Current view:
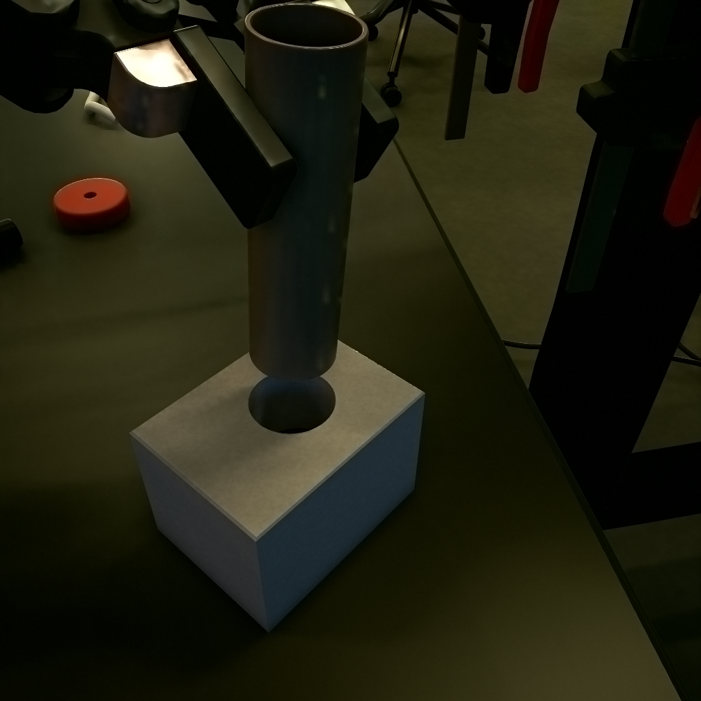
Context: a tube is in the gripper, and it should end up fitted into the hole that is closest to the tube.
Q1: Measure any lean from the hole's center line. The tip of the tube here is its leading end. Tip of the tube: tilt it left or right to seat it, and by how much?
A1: Right by 4°
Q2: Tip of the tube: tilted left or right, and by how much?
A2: Left by 4°
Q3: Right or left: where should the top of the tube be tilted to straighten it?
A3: left
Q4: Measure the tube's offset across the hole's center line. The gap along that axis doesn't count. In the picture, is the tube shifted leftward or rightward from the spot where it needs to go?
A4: It's shifted rightward.
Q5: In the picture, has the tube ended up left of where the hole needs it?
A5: No
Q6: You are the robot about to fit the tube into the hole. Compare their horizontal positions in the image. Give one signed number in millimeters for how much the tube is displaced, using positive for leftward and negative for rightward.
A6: -1.2 mm
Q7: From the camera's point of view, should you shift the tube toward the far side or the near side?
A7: The near side
